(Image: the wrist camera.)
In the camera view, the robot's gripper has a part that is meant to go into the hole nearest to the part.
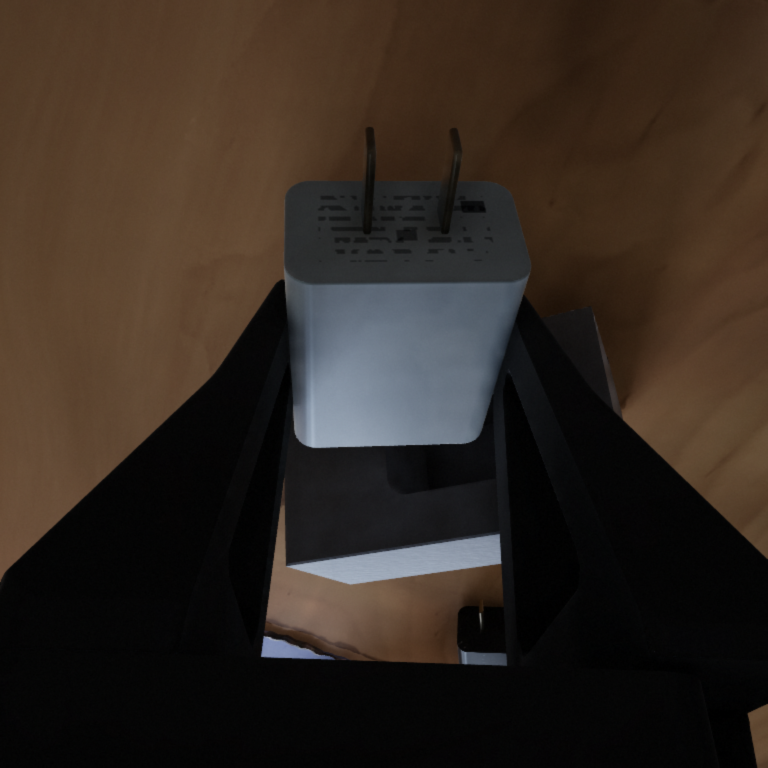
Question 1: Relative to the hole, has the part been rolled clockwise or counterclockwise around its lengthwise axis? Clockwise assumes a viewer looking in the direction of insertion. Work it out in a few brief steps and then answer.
Across its leading end, its midline runs from (294, 401) to (475, 396)
Matched to the hole, that would run from (294, 398) to (476, 399)
So it's rolled about 2° counterclockwise
=> Counterclockwise

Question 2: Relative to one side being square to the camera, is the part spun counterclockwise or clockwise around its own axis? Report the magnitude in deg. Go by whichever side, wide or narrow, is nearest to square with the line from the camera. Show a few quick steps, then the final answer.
Across its leading end, its midline runs from (294, 401) to (475, 396)
Square to the camera, that would run from (295, 389) to (476, 409)
So it's rolled about 9° counterclockwise
=> Counterclockwise, 9 degrees

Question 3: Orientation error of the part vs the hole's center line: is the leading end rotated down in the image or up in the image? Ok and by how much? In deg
Down, 15 degrees

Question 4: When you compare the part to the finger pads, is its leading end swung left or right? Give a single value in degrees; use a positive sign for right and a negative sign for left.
0

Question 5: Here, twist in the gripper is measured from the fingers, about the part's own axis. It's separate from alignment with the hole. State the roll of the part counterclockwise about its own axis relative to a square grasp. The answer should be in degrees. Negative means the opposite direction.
5

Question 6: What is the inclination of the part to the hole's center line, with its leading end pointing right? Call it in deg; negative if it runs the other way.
-25

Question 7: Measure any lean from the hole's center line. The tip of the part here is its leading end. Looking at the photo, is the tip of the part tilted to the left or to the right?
To the left.
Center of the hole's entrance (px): (461, 432)
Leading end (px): (386, 399)
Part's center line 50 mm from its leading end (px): (406, 217)
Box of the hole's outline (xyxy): [381, 366, 553, 497]
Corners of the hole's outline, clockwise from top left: (381, 400), (535, 366), (553, 468), (388, 497)
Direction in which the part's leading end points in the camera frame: [-0.06, 0.60, 0.80]
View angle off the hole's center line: 24 degrees
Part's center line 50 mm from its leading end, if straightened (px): (266, 292)
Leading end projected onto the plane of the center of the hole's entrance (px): (425, 434)
